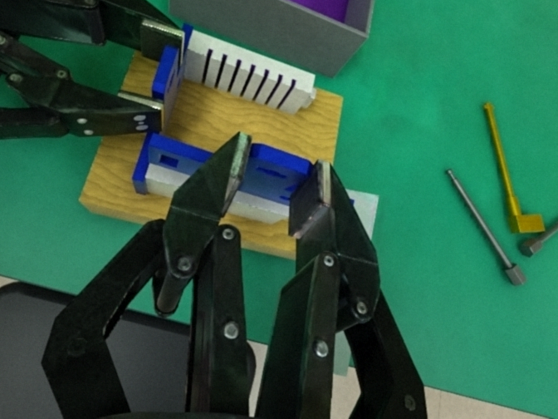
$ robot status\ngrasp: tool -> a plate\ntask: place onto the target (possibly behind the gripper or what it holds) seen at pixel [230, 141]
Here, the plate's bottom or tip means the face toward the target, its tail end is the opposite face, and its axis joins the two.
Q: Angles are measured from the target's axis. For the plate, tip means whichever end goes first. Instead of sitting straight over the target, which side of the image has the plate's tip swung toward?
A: Left

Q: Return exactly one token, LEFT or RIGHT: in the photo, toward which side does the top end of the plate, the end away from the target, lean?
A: RIGHT

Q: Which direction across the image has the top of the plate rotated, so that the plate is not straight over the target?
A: Right

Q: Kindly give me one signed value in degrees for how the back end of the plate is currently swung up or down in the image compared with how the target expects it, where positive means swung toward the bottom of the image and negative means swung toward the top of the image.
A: +4°

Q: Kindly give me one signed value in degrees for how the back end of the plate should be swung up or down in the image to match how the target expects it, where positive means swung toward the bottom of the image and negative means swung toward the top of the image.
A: -4°

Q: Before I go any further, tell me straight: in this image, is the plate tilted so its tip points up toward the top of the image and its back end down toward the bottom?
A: Yes

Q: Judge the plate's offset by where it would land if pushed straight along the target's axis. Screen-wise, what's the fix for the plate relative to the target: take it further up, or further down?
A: Take it further up on the screen.

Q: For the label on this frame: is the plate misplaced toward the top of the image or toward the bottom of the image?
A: Bottom

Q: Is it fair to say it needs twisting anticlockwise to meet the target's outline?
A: Yes
